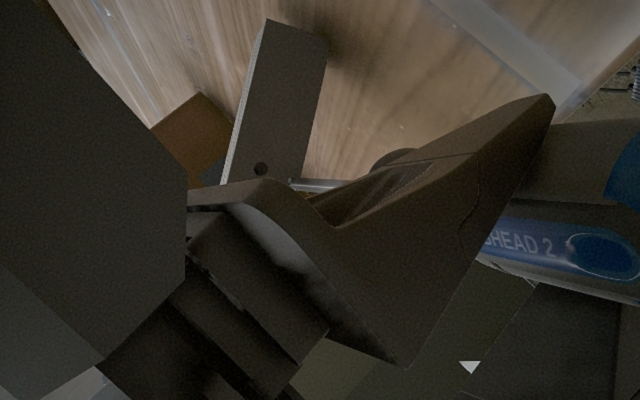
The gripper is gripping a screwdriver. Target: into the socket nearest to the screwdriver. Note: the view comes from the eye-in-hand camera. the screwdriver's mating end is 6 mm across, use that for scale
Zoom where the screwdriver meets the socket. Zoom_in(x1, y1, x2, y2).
zoom_in(240, 130, 350, 240)
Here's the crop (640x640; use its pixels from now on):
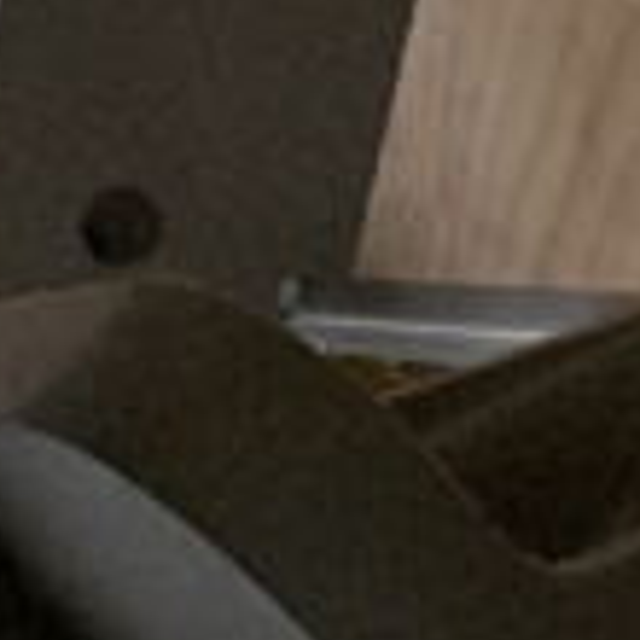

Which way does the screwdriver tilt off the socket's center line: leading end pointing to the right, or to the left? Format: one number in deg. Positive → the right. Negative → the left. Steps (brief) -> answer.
Leading end at (282, 310)
50 mm back along its center line: (518, 330)
If it were straight, that would be at (436, 261)
The difference has a component of 83.8 px to the right
At about 13.98 px/mm, that's 83.8 / 13.98 = 6.0 mm
Its tail end leans asin(6.0 / 50) = 7° that way, so its leading end points to the left
Answer: -7

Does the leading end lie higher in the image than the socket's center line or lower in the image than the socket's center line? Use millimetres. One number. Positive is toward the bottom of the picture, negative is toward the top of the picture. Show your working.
Leading end at (282, 310), socket at (122, 227)
Gap along the axis ≈ 5.1 mm
Pushed straight in, it lands at (269, 314)
Its miss has a component of 83.7 px toward the bottom of the picture
Scale that way ≈ 11.91 px/mm
Offset = 83.7 / 11.91 = 7.0 mm
Answer: 7.0

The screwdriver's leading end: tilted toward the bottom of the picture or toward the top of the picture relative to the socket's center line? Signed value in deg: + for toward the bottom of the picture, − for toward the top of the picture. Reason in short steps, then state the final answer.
Leading end at (282, 310)
50 mm back along its center line: (518, 330)
If it were straight, that would be at (436, 261)
The difference has a component of 66.8 px toward the bottom of the picture
At about 14.47 px/mm, that's 66.8 / 14.47 = 4.6 mm
Its tail end leans asin(4.6 / 50) = 5° that way, so its leading end points toward the top of the picture
Answer: -5
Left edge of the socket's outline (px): (79, 226)
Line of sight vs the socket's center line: 11°
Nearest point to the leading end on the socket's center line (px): (132, 222)
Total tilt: 9°
